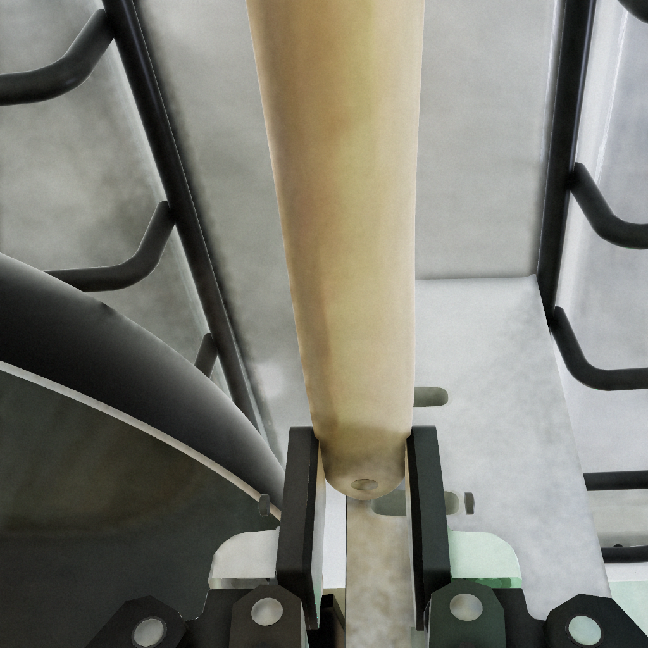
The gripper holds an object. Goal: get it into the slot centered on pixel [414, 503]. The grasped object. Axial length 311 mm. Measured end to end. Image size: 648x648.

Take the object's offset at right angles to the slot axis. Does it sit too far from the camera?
Yes.

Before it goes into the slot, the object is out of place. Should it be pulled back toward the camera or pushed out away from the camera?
Pulled back

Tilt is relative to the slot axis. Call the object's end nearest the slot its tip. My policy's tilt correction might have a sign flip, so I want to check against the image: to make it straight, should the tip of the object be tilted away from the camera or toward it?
The tip should be tilted toward the camera.

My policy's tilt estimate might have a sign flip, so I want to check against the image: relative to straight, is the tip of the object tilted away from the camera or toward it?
The tip is tilted away from the camera.

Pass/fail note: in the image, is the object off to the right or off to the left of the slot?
Off to the left
